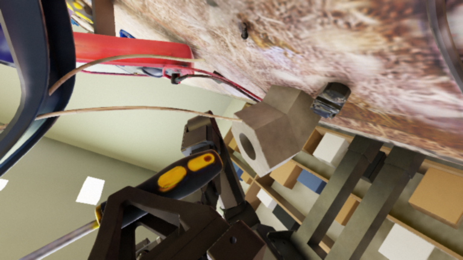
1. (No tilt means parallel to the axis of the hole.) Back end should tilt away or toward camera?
away
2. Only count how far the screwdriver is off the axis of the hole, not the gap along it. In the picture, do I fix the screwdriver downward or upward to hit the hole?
Fix it downward in the picture.
